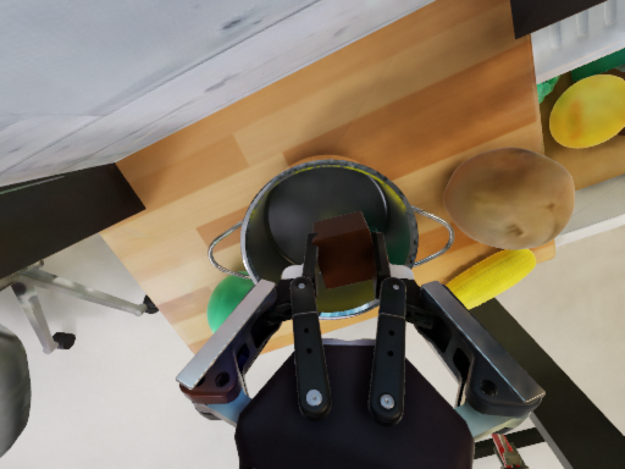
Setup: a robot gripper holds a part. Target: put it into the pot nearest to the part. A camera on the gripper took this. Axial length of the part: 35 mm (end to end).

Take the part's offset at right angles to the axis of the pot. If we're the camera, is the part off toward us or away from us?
toward us
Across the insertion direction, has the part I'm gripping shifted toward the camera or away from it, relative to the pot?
It has shifted toward the camera.
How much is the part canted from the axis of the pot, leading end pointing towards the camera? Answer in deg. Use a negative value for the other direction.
-0.5
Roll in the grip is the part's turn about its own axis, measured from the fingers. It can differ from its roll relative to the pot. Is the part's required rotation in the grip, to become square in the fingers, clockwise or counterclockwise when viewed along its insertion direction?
Clockwise
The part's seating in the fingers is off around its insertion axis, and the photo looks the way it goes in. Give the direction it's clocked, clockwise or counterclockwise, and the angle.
counterclockwise, 12.6°
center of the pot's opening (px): (328, 249)
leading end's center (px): (342, 237)
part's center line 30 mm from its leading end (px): (346, 257)
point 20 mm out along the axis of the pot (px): (330, 263)
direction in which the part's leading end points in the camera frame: [0.01, -0.40, 0.92]
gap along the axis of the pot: 0.7 mm
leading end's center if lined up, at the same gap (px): (328, 250)
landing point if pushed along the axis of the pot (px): (342, 237)
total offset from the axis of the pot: 13.5 mm
